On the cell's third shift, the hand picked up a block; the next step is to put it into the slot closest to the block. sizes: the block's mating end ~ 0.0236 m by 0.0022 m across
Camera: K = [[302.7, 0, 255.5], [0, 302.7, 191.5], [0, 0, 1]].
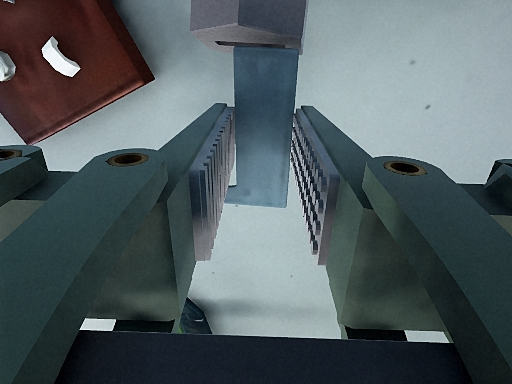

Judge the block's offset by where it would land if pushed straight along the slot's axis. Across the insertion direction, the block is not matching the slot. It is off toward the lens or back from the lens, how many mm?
Toward the lens, 15 mm.
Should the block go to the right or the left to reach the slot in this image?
The left
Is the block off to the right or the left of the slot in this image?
The right
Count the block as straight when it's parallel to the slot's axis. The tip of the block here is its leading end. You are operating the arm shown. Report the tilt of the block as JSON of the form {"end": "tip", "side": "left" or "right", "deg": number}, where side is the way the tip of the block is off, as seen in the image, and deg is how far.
{"end": "tip", "side": "left", "deg": 1.8}
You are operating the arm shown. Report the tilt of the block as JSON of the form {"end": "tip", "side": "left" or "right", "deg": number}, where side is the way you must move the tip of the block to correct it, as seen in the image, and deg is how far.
{"end": "tip", "side": "right", "deg": 1.8}
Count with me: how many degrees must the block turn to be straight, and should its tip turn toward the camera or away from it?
17.6 degrees, away from the camera.
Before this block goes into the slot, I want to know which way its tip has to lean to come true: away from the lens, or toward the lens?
Away from the lens
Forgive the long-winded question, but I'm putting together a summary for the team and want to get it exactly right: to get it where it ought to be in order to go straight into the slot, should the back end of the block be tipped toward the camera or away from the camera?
Toward
